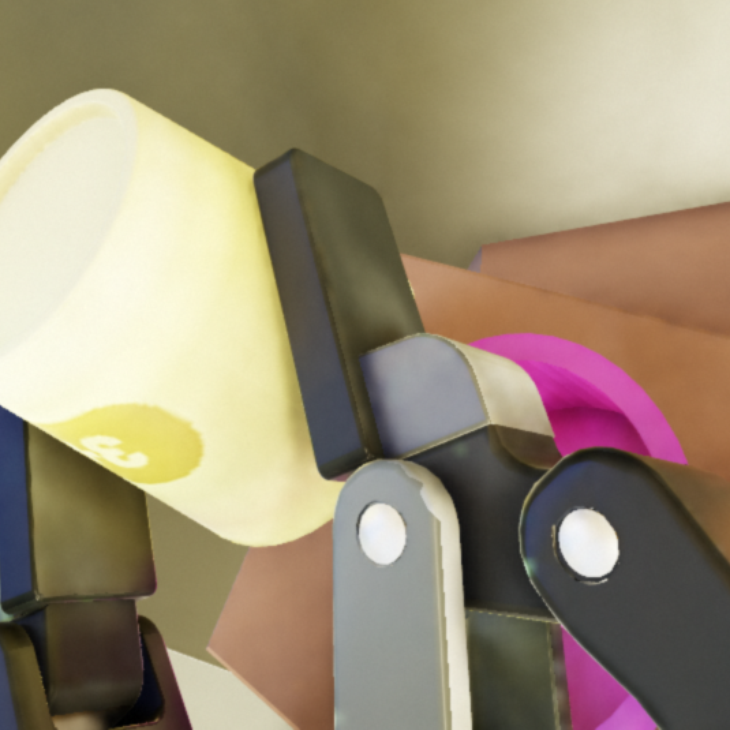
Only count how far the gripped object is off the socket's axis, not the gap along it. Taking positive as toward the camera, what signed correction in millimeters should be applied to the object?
+23 mm

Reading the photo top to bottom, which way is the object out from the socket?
Toward the top

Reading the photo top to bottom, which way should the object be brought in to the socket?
Toward the bottom

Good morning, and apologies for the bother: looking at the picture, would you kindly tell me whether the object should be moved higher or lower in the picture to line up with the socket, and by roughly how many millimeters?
Lower, by 7 mm
